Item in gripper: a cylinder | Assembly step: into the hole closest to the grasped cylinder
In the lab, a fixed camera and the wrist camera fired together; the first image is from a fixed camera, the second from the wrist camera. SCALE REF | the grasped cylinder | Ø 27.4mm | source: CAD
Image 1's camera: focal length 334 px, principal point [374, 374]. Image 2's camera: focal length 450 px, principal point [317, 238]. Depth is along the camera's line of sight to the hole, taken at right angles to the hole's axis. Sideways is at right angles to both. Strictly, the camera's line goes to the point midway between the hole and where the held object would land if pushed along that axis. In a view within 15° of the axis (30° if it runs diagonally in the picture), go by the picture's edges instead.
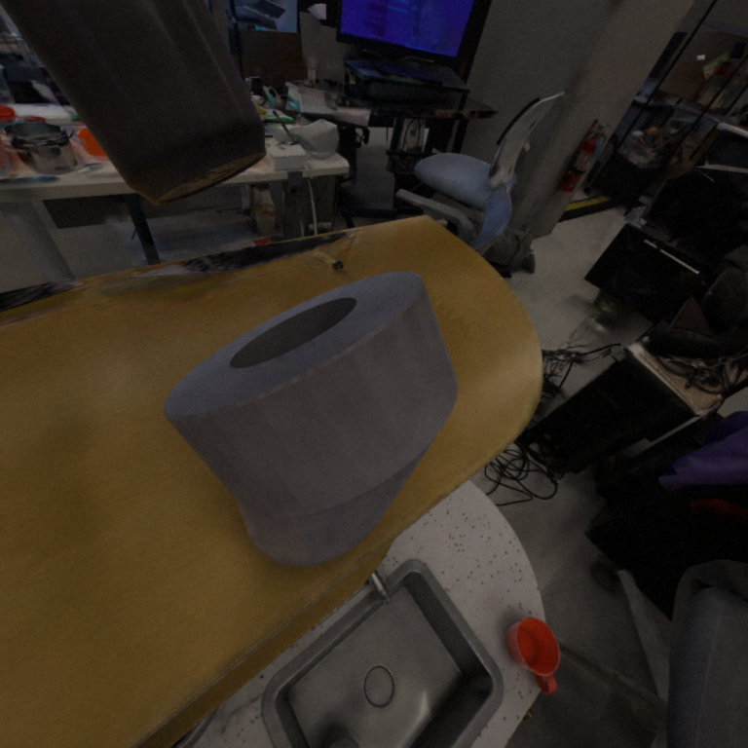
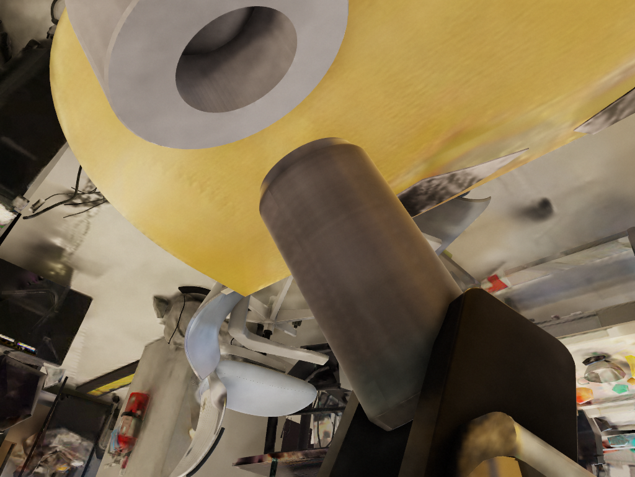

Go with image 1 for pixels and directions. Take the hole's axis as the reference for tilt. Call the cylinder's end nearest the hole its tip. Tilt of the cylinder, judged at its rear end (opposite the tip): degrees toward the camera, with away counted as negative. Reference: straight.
5°

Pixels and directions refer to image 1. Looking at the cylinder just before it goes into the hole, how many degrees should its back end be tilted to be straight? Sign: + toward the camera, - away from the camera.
-5°

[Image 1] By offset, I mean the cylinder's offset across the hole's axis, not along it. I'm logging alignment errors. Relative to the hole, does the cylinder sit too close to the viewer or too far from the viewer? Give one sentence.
It sits too far from the viewer.

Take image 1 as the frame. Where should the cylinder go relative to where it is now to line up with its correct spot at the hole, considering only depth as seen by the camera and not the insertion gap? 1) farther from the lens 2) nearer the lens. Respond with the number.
2

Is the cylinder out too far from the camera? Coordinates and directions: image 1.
Yes
